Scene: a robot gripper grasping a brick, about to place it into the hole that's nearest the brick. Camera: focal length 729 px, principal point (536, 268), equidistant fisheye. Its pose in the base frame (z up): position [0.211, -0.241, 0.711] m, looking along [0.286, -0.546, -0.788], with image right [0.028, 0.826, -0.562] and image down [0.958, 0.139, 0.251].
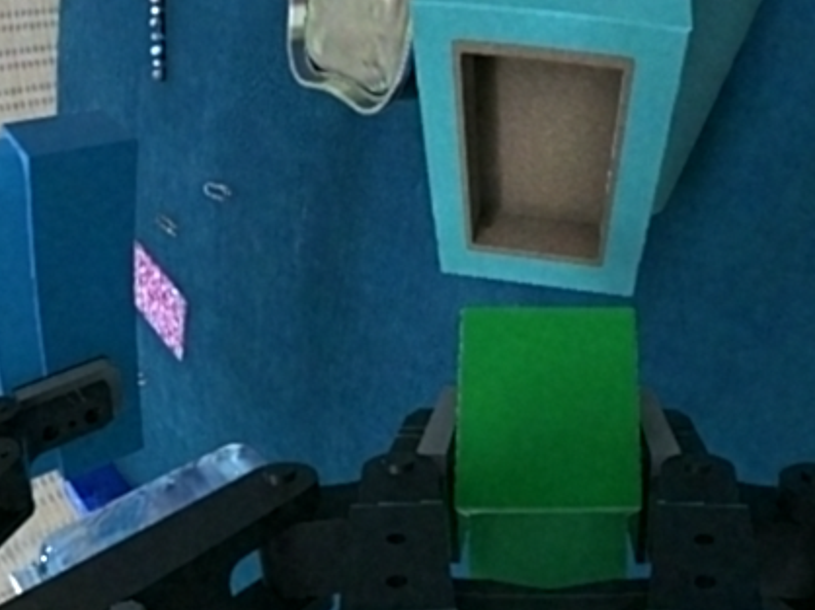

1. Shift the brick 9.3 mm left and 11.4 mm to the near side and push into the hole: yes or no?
No. Tilt the brick's rear end 9° left and 13° to the near side, pivoting on its leading end. Then make that move, and push it straight in.

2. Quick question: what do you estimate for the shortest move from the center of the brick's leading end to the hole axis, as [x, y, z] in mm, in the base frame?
[-10.6, -2.8, 9.8]

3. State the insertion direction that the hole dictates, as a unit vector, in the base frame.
[-0.60, -0.31, -0.74]

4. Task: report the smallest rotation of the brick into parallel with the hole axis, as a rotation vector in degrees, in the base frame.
[4, -14, 3]
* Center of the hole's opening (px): (537, 168)
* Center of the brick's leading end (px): (547, 354)
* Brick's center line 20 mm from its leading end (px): (547, 446)
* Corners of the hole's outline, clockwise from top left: (459, 51), (625, 69), (597, 259), (472, 243)
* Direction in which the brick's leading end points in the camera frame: [0.01, -0.92, 0.38]
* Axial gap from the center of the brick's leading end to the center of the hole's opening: 42.7 mm
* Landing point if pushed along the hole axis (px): (569, 205)
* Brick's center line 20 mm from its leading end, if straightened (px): (534, 439)
